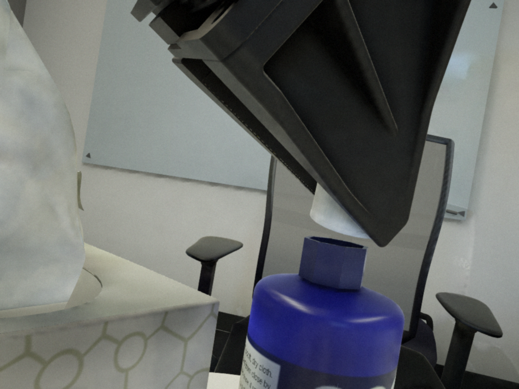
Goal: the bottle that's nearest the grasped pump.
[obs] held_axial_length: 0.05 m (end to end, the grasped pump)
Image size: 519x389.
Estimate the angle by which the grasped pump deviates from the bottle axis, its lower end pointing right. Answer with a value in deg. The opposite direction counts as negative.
-4

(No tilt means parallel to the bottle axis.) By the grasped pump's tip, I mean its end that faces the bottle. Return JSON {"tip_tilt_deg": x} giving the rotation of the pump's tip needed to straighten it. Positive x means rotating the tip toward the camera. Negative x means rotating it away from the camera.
{"tip_tilt_deg": 14}

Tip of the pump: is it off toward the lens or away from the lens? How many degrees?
Away from the lens, 14°

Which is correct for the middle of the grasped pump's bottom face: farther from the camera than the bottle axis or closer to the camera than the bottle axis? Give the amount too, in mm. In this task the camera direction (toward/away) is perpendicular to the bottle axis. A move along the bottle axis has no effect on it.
Hard to tell from this view: somewhere between 3 mm closer and 11 mm farther. I'd look again from closer, or from another side.

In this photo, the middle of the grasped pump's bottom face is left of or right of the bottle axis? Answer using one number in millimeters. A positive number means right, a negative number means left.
+3

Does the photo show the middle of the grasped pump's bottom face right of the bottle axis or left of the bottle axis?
right

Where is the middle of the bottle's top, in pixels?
[336, 242]

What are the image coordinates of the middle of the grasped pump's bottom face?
[349, 222]

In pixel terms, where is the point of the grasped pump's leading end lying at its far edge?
[351, 212]

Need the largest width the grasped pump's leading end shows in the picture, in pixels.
83 px

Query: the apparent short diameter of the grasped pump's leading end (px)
23 px

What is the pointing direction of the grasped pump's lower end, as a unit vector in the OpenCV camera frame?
[-0.17, 0.95, 0.26]

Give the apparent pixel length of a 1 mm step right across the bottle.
3.0

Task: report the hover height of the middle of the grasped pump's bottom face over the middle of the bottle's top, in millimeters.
7 mm

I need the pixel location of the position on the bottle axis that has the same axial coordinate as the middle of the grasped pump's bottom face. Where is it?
[339, 221]

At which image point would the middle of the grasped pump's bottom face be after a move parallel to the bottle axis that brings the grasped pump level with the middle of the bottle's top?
[346, 243]

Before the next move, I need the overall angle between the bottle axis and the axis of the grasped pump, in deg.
14°
